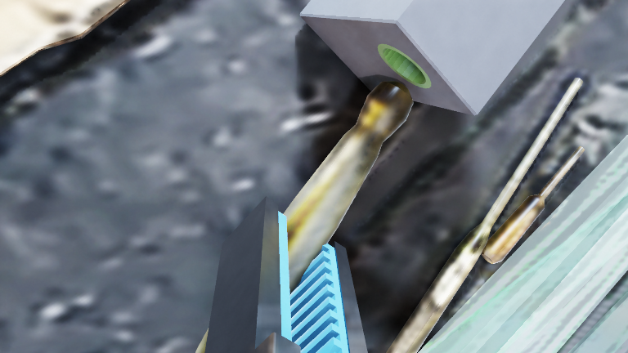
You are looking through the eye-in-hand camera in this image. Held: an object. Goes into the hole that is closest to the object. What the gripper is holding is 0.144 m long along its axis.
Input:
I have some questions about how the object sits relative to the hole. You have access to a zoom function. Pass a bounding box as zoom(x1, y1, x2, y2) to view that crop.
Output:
zoom(240, 0, 490, 250)
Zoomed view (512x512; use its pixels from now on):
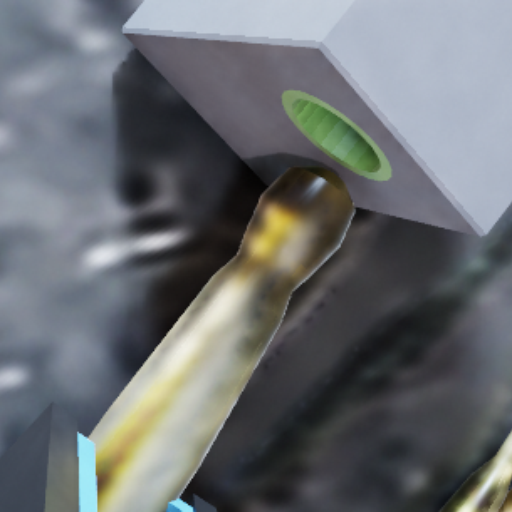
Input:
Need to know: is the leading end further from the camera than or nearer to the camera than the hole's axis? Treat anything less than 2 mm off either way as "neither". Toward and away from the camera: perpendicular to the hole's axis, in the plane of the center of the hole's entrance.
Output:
Further
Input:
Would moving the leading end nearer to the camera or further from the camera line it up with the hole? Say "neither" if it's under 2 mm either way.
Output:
Nearer
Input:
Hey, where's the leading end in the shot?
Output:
(331, 177)
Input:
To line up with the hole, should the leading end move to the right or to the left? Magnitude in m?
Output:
Left, 0.0025 m
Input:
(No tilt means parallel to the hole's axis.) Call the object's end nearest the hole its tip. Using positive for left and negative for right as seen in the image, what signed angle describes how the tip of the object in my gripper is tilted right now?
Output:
3°
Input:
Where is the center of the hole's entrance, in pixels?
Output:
(335, 136)
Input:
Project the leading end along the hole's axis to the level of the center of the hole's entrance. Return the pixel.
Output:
(337, 169)
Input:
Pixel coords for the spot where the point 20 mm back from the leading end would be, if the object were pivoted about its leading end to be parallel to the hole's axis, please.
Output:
(227, 308)
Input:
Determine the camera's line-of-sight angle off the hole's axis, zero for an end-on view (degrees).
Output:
72°
